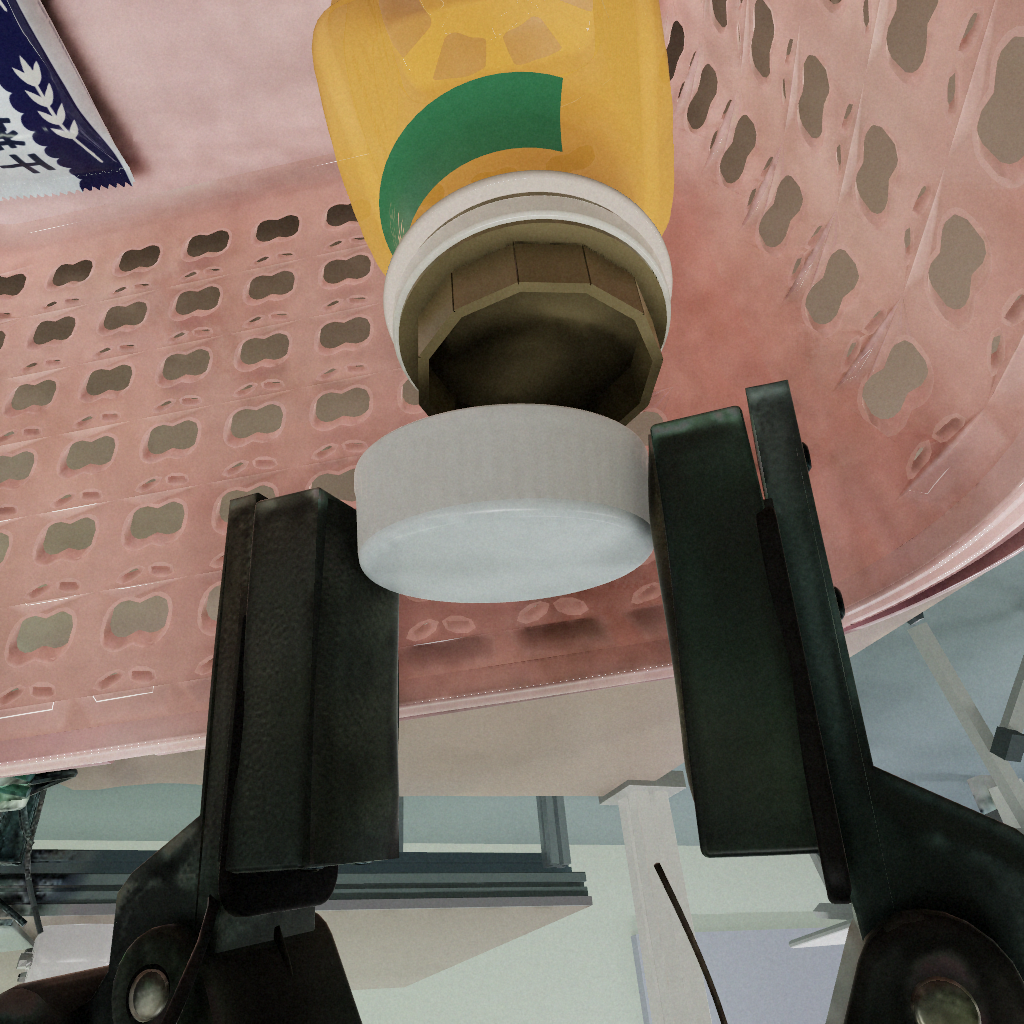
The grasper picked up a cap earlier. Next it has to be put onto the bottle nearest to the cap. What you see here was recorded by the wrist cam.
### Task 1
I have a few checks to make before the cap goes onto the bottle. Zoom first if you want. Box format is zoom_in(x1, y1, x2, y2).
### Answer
zoom_in(210, 50, 840, 680)
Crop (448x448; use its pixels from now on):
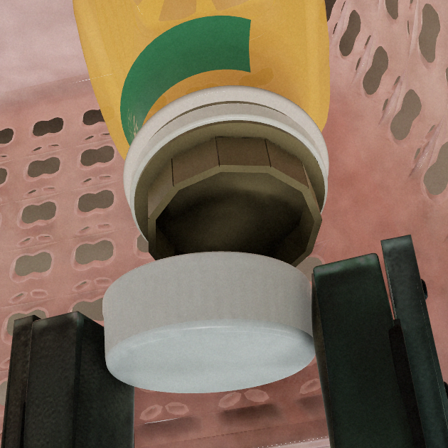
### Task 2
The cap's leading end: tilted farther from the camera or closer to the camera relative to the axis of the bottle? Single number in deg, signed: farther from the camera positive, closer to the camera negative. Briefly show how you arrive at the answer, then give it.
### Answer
If it were straight, the cap would be seen about 51° from end-on
It's seen about 66° from end-on
Its back end leans 66 - 51 = 15° farther from the camera, so its leading end points closer to the camera
Answer: -15
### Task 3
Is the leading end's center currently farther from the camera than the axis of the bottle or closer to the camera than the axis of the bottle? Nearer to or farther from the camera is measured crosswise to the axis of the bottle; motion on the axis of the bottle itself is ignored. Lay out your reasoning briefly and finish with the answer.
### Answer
Leading end at (207, 302), bottle at (234, 236)
Gap along the axis ≈ 10.1 mm
Pushed straight on, it lands at (204, 263)
Its miss has a component of 22.9 px farther from the camera
Scale that way ≈ 3.6 px/mm
Offset = 22.9 / 3.6 = 6.4 mm
Answer: farther
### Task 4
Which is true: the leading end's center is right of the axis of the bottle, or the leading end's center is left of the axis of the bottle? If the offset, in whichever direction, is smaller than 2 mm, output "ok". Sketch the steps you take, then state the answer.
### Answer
Leading end at (207, 302), bottle at (234, 236)
Gap along the axis ≈ 10.1 mm
Pushed straight on, it lands at (204, 263)
Its miss has a component of 33.0 px left
Scale that way ≈ 5.13 px/mm
Offset = 33.0 / 5.13 = 6.4 mm
Answer: left
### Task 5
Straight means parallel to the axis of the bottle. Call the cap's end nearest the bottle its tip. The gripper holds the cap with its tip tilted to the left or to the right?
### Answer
The tip is tilted to the right.
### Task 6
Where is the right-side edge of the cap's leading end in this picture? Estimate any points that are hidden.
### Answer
(310, 292)
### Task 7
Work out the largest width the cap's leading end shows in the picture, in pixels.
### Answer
209 px
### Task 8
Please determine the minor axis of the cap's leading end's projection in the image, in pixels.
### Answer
87 px
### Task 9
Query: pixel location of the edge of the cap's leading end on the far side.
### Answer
(214, 337)
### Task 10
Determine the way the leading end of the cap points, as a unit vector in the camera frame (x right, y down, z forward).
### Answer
[-0.07, -0.93, 0.37]
